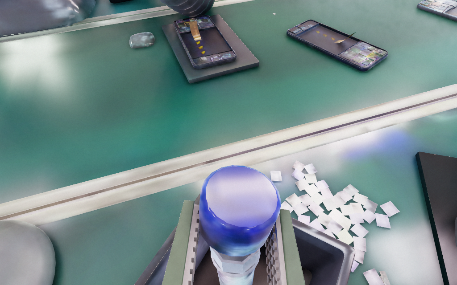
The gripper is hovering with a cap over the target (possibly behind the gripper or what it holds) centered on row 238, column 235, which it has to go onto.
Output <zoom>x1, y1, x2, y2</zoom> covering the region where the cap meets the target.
<zoom>150, 155, 280, 285</zoom>
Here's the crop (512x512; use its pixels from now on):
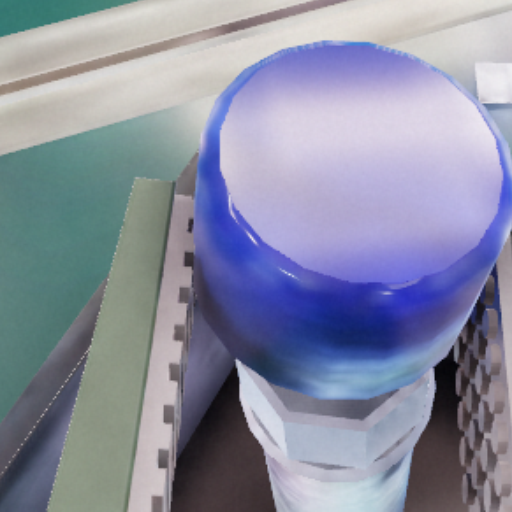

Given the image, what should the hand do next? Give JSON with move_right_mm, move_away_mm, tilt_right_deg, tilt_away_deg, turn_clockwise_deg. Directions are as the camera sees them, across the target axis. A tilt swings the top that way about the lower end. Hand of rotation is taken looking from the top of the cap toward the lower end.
{"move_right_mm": 0.2, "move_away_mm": 1.9, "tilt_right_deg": -9, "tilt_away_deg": -5, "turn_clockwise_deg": 0}

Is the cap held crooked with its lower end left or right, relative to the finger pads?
Left

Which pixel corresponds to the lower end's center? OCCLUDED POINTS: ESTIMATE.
(332, 257)

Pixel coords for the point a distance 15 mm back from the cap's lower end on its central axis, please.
(352, 188)

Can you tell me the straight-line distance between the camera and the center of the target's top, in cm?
15.8 cm

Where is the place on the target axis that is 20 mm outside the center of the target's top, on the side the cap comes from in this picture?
(334, 266)

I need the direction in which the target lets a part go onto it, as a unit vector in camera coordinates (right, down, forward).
[0.03, 0.65, 0.76]

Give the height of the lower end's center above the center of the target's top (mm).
26.8 mm

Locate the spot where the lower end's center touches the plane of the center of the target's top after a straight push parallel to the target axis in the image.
(334, 340)

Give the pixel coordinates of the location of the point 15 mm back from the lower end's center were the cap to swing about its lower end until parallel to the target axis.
(331, 199)
